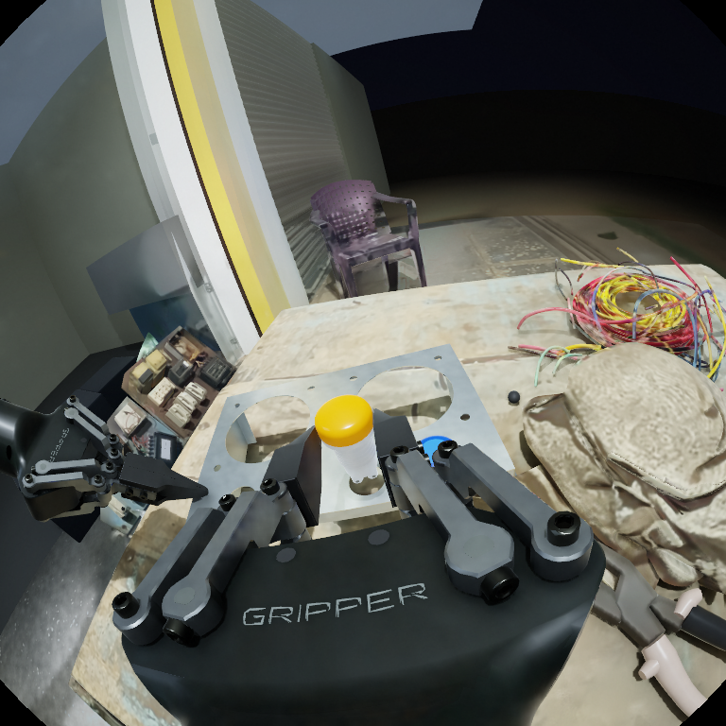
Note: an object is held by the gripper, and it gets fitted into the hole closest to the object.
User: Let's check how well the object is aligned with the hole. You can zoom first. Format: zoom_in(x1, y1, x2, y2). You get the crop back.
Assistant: zoom_in(310, 400, 460, 550)
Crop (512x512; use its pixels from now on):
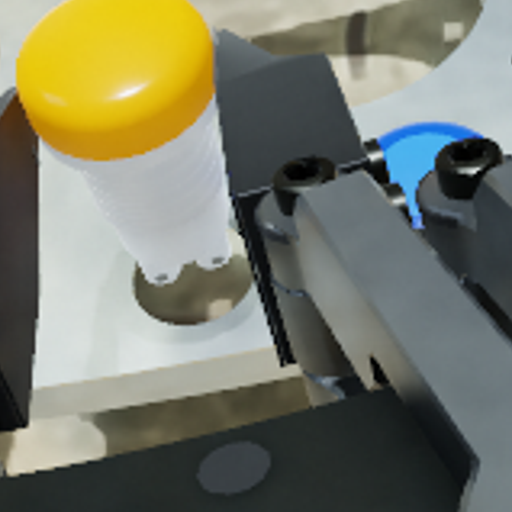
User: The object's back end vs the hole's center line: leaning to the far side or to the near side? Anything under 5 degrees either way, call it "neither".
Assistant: neither
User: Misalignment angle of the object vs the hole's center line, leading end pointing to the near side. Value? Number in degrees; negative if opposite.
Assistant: -1
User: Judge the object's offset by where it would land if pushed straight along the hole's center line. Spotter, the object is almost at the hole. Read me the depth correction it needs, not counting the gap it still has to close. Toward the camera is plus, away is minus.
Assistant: -1.6 mm
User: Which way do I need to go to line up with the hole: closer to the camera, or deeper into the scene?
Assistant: Deeper into the scene.
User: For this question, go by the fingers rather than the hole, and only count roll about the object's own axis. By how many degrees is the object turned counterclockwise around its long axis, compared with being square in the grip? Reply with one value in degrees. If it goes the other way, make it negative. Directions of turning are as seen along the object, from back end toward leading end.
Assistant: 4
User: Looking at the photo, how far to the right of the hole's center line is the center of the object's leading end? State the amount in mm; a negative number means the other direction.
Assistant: 0.1
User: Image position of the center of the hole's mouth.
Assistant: (193,272)
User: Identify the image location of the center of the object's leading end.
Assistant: (185,252)
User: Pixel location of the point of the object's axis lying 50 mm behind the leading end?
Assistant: (104,37)
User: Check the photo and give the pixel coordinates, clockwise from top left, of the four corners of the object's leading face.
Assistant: (138,238), (217,213), (234,265), (152,291)
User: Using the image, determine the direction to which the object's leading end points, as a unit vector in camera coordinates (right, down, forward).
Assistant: [0.22, 0.79, 0.57]
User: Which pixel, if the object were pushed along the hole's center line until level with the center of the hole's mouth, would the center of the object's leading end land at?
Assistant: (196,279)
